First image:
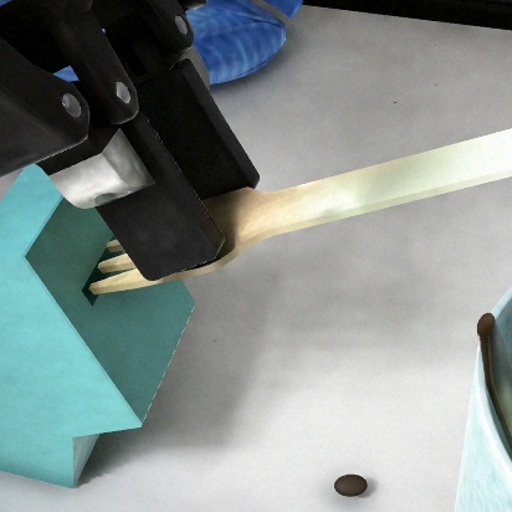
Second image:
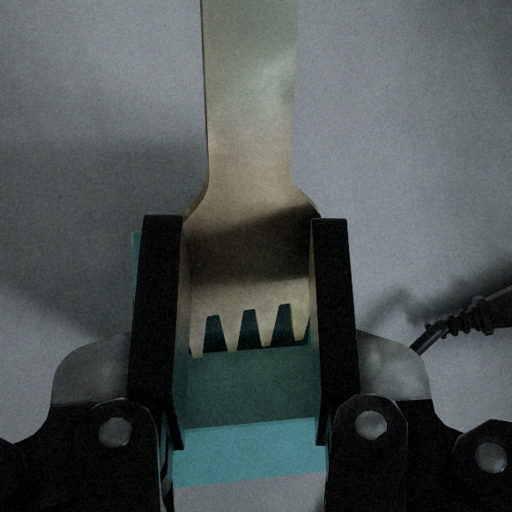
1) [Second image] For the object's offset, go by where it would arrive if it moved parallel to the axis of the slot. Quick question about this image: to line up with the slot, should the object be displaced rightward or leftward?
It should be displaced leftward.
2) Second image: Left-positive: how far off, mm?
-2 mm
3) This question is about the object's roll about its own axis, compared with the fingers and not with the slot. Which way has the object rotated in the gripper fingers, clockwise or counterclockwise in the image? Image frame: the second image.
Counterclockwise
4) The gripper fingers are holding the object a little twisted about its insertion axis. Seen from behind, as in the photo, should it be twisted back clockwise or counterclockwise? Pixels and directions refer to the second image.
Clockwise
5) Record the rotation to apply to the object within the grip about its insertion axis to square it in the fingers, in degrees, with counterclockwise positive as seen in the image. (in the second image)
-12°
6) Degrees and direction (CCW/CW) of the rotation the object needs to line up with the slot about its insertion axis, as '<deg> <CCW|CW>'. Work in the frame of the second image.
7 CW
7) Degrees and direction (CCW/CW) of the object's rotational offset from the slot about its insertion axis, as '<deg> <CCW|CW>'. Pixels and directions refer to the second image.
7 CCW
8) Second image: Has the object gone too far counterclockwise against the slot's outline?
Yes
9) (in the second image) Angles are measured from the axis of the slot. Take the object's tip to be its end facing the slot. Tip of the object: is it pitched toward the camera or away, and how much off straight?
Away, 2°
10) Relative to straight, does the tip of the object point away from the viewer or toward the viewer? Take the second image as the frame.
away
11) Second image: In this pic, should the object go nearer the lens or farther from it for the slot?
Farther
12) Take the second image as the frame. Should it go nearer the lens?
No
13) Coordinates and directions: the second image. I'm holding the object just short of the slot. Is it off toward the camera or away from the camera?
It's off toward the camera.
